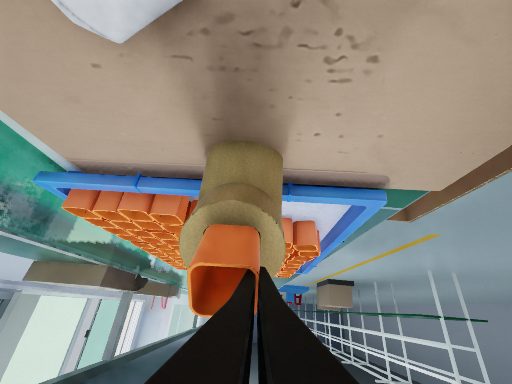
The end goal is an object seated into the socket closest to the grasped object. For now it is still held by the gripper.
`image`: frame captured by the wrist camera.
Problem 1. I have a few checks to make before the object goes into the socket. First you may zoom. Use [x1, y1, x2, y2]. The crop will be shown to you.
[160, 220, 280, 340]
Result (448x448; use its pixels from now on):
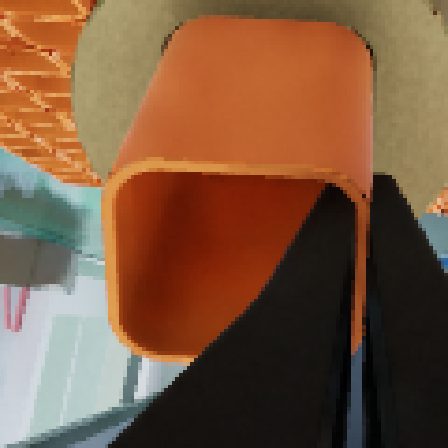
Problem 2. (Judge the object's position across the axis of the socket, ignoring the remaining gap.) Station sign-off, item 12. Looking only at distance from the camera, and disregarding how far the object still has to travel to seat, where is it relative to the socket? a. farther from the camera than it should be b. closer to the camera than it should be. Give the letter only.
b
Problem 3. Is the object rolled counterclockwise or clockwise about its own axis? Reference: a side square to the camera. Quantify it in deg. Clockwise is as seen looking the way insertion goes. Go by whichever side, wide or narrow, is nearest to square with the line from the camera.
Counterclockwise, 8°
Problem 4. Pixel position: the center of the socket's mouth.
(269, 113)
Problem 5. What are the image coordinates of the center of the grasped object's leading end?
(269, 101)
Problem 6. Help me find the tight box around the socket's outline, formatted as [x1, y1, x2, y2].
[157, 16, 377, 202]
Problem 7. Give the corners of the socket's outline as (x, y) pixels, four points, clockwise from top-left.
(157, 16), (377, 22), (371, 202), (170, 196)
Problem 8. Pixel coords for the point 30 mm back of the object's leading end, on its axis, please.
(241, 240)
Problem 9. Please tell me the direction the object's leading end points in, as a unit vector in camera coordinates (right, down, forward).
[0.02, -0.36, 0.93]
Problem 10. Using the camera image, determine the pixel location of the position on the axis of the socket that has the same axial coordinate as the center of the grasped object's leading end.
(265, 128)
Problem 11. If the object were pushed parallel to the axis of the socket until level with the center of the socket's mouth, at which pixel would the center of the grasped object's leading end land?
(272, 86)
